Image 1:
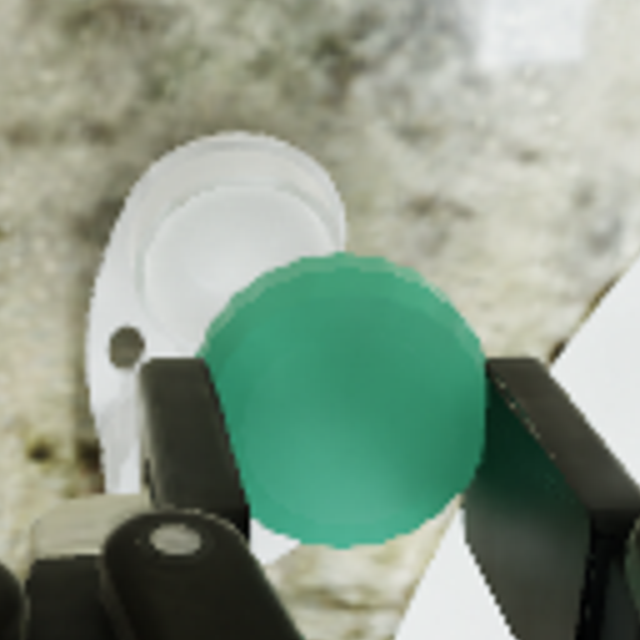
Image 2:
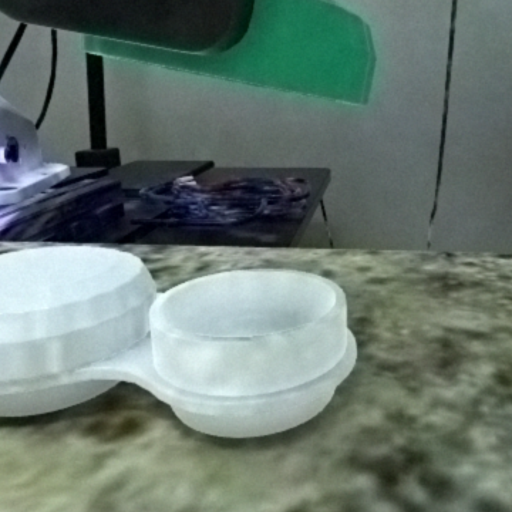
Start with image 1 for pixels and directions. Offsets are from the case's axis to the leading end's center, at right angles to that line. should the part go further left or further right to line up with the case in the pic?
further left
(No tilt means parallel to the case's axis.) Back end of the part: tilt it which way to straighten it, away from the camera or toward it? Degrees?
Away from the camera, 11°
